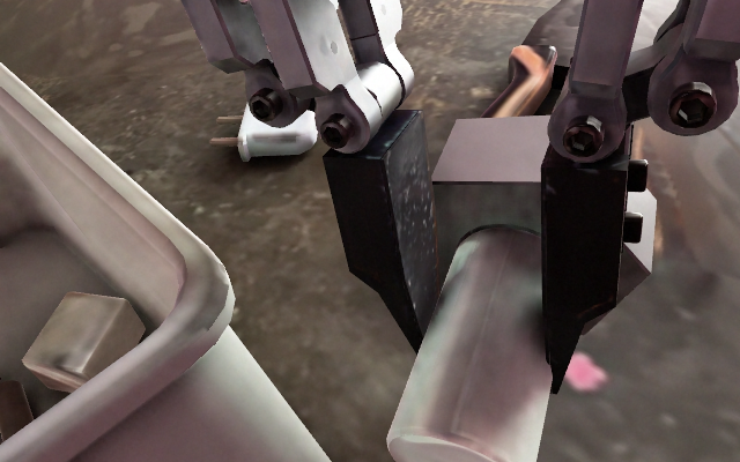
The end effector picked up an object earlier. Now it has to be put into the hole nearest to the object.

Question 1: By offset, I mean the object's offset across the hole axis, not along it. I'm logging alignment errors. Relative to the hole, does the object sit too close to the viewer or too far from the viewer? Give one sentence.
It sits too close to the viewer.

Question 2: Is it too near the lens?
Yes

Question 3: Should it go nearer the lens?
No
